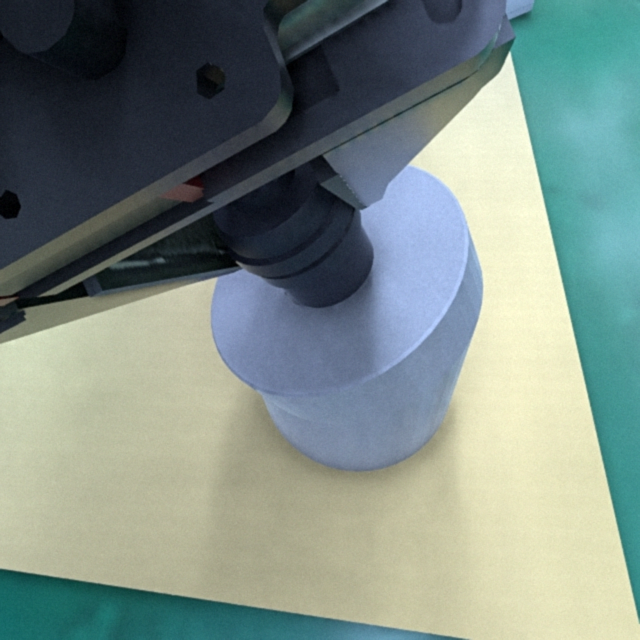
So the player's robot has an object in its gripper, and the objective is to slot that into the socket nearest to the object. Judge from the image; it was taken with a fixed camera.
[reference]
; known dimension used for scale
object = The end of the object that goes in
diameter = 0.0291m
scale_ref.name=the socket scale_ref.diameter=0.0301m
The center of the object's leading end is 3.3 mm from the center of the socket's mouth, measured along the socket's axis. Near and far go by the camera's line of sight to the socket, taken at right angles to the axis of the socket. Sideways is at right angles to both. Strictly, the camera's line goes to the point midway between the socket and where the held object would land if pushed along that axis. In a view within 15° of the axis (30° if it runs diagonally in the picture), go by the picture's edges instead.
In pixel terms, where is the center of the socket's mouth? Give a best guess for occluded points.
[324, 264]

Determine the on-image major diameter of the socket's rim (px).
100 px

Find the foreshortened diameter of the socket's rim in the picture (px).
70 px

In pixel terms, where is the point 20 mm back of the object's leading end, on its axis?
[295, 224]

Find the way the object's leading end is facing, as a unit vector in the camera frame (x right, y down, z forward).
[0.43, 0.43, 0.79]

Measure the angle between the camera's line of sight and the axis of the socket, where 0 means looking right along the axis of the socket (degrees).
45.5 deg

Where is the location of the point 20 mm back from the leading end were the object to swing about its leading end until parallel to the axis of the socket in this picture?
[295, 221]

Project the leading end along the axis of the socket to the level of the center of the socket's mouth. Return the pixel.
[332, 271]

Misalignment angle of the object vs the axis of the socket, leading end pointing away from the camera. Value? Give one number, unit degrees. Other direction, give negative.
3.4

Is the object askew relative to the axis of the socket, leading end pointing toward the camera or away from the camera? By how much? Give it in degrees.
away, 3.4 deg

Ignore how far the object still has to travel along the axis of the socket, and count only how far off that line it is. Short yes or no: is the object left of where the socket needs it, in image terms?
No

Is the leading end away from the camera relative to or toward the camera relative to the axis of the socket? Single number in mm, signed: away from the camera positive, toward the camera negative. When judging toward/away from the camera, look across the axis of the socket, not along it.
-4.2

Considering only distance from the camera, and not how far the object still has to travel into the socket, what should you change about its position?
Move it farther from the camera
